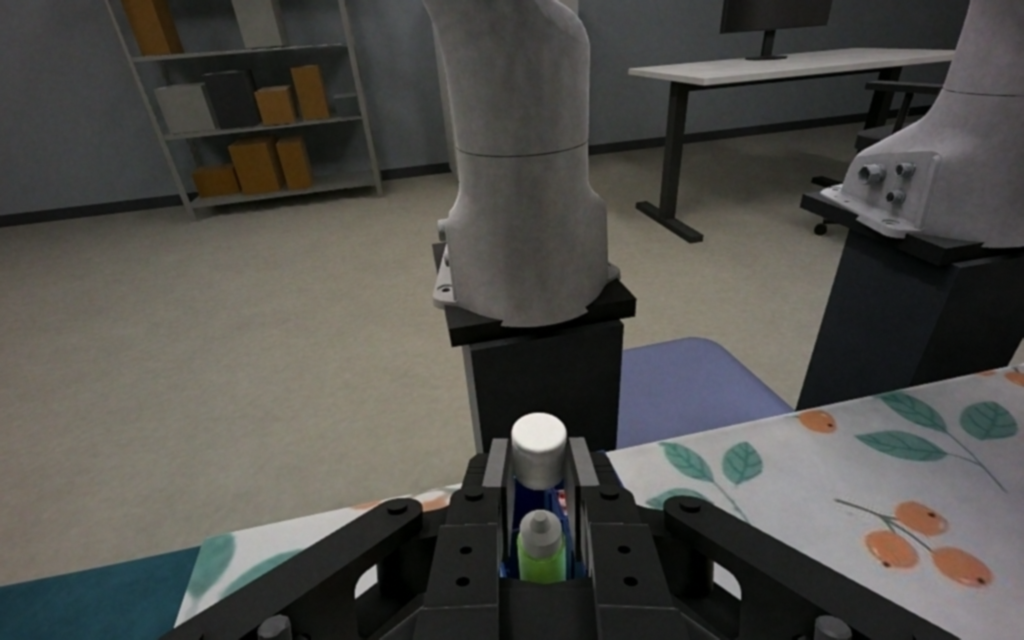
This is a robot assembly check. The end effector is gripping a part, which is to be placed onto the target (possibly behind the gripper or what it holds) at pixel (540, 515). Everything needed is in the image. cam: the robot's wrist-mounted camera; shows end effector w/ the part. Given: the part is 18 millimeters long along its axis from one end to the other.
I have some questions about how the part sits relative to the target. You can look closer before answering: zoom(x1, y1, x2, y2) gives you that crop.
zoom(460, 400, 610, 550)
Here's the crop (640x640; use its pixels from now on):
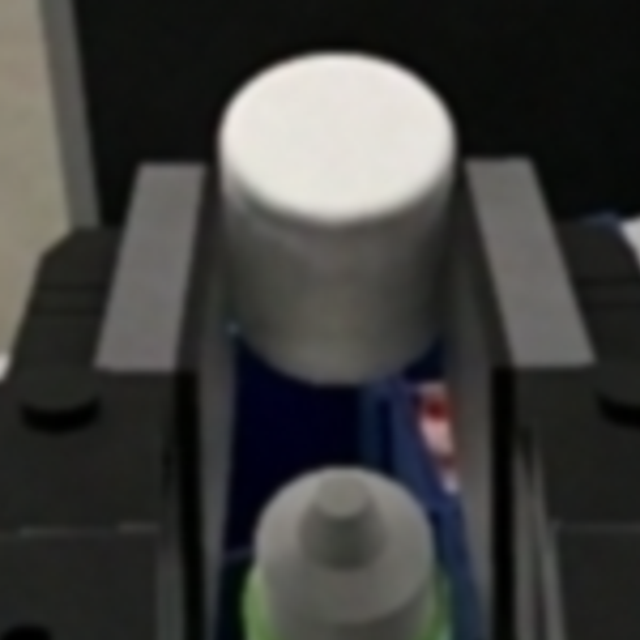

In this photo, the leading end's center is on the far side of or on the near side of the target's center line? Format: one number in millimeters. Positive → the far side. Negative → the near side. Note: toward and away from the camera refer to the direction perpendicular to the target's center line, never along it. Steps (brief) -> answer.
Leading end at (338,296), target at (341,494)
Gap along the axis ≈ 19.5 mm
Pushed straight on, it lands at (345,457)
Its miss has a component of 36.4 px to the far side
Scale that way ≈ 9.97 px/mm
Offset = 36.4 / 9.97 = 3.7 mm
Final answer: 3.7

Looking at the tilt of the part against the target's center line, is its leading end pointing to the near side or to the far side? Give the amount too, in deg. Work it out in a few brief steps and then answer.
Leading end at (338,296)
10 mm back along its center line: (337,207)
If it were straight, that would be at (333,206)
The difference has a component of 1.6 px to the near side
At about 9.38 px/mm, that's 1.6 / 9.38 = 0.2 mm
Its rear end leans asin(0.2 / 10) = 1° that way, so its leading end points to the far side
Final answer: 1 degree to the far side

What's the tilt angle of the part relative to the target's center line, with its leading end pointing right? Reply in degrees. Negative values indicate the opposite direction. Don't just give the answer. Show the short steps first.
Leading end at (338,296)
10 mm back along its center line: (337,207)
If it were straight, that would be at (333,206)
The difference has a component of 3.5 px right
At about 12.8 px/mm, that's 3.5 / 12.8 = 0.3 mm
Its rear end leans asin(0.3 / 10) = 2° that way, so its leading end points left
Final answer: -2

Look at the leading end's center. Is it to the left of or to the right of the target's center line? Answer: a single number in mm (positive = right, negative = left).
0.5

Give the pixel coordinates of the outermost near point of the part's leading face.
(342,386)

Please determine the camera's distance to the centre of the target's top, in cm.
19.1 cm

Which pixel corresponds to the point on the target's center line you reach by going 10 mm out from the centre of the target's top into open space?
(337,413)

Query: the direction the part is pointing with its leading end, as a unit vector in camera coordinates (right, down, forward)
[0.04, 0.85, 0.52]

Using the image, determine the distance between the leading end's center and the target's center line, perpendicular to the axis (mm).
3.7
